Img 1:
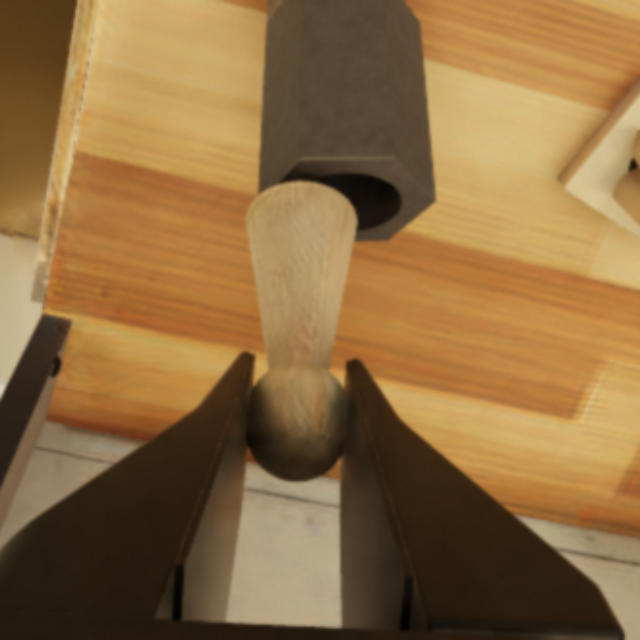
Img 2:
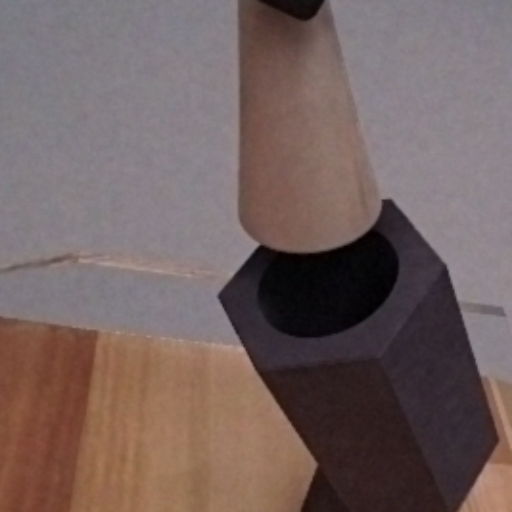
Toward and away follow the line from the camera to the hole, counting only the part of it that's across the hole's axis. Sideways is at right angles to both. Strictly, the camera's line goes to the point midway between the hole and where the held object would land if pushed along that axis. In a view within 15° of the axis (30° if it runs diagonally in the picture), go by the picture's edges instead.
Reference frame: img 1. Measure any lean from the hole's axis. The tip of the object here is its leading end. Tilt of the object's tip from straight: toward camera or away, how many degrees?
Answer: Away, 14°
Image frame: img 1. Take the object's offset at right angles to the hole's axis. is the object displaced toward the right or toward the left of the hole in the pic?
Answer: toward the left
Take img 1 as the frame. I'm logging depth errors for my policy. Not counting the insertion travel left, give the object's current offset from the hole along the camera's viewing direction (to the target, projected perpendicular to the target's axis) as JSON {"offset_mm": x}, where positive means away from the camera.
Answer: {"offset_mm": -3.4}
